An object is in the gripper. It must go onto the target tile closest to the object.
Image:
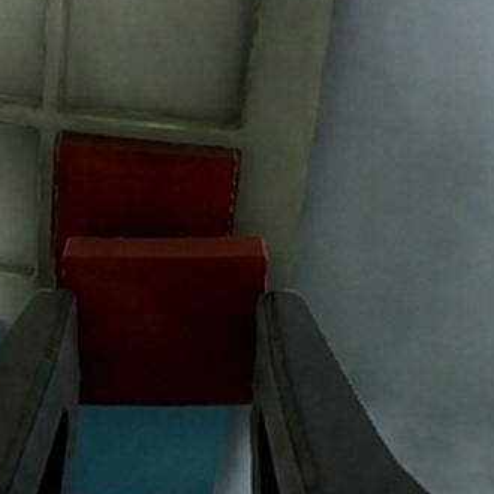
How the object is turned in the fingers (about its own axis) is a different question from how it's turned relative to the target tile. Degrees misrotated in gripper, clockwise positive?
-2°
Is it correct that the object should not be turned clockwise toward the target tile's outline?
No
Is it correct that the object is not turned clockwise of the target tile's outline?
Yes
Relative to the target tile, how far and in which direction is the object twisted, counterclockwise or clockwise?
It's twisted 5° counterclockwise.
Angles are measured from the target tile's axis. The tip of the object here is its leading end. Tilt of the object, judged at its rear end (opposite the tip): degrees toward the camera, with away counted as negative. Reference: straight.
2°
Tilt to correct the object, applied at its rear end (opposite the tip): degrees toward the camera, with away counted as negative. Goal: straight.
-2°
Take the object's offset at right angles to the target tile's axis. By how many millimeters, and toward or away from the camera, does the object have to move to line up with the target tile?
6.7 mm toward the camera.
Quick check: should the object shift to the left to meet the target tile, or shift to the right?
It should shift to the left.
